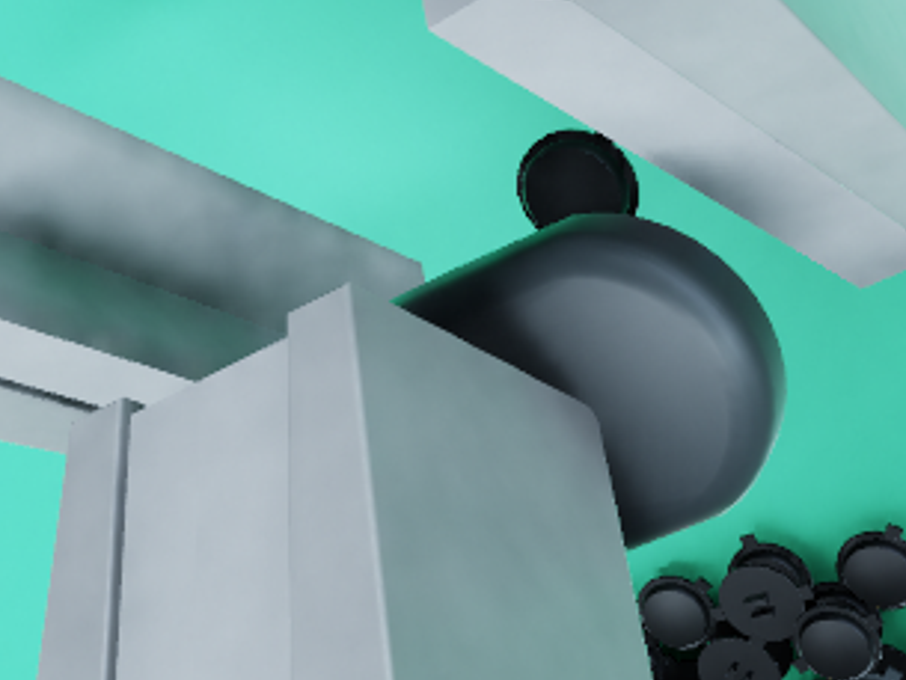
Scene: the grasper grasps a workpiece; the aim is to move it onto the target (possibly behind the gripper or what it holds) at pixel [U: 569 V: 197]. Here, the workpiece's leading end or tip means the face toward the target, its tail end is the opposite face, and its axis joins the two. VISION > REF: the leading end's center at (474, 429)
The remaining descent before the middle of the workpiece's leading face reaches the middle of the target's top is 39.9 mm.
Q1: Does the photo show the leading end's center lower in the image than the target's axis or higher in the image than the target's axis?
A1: Lower

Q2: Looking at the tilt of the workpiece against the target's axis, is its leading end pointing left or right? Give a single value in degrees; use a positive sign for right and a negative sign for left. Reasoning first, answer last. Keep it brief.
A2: Leading end at (474, 429)
10 mm back along its center line: (413, 502)
If it were straight, that would be at (419, 504)
The difference has a component of 5.5 px left
At about 15.17 px/mm, that's 5.5 / 15.17 = 0.4 mm
Its tail end leans asin(0.4 / 10) = 2° that way, so its leading end points right
So: 2

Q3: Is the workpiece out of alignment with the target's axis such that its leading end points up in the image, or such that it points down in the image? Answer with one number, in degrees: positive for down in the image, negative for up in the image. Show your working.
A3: Leading end at (474, 429)
10 mm back along its center line: (413, 502)
If it were straight, that would be at (419, 504)
The difference has a component of 0.6 px up in the image
At about 13.94 px/mm, that's 0.6 / 13.94 = 0.0 mm
Its tail end leans asin(0.0 / 10) = 0° that way
So: 0
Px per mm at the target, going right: 10.8
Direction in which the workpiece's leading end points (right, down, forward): [0.42, -0.27, 0.87]
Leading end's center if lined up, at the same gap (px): (398, 397)
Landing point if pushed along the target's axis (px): (629, 219)
